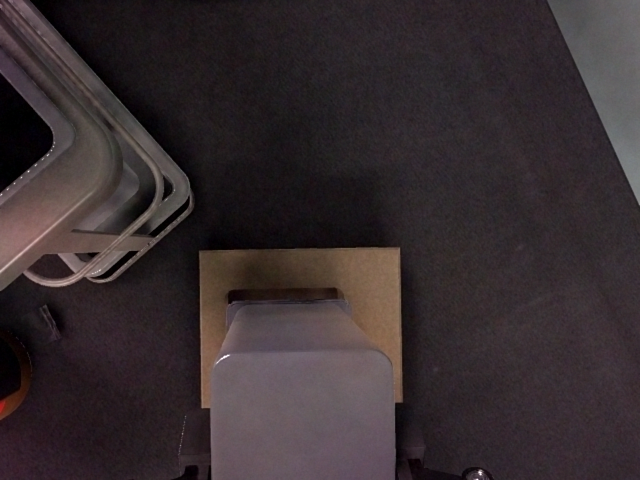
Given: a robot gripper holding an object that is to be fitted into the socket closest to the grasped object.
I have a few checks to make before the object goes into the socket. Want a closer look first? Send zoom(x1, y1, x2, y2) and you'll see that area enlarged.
zoom(140, 190, 430, 480)
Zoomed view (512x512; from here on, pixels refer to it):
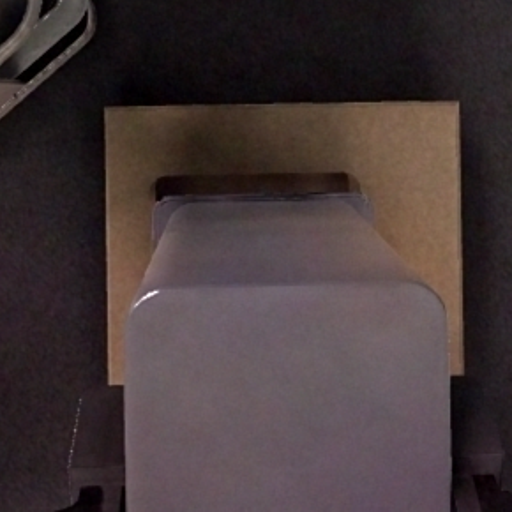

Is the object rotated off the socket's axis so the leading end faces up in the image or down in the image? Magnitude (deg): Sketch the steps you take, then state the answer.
Leading end at (265, 330)
50 mm back along its center line: (272, 380)
If it were straight, that would be at (274, 381)
The difference has a component of 0.1 px up in the image
At about 5.27 px/mm, that's 0.1 / 5.27 = 0.0 mm
Its rear end leans asin(0.0 / 50) = 0° that way
=> 0°

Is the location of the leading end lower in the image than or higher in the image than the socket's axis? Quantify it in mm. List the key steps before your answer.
Leading end at (265, 330), socket at (257, 304)
Gap along the axis ≈ 20.9 mm
Pushed straight in, it lands at (262, 313)
Its miss has a component of 9.3 px down in the image
Scale that way ≈ 4.01 px/mm
Offset = 9.3 / 4.01 = 2.3 mm
=> lower, 2.3 mm

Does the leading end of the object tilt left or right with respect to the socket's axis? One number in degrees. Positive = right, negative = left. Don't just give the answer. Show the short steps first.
Leading end at (265, 330)
50 mm back along its center line: (272, 380)
If it were straight, that would be at (274, 381)
The difference has a component of 1.9 px left
At about 5.26 px/mm, that's 1.9 / 5.26 = 0.4 mm
Its rear end leans asin(0.4 / 50) = 0° that way
=> 0

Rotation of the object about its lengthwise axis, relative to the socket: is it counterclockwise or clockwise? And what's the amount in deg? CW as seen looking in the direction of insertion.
0°
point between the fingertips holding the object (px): (283, 443)
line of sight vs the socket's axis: 10°
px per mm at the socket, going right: 4.0
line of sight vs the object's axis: 11°
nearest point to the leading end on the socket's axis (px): (259, 320)
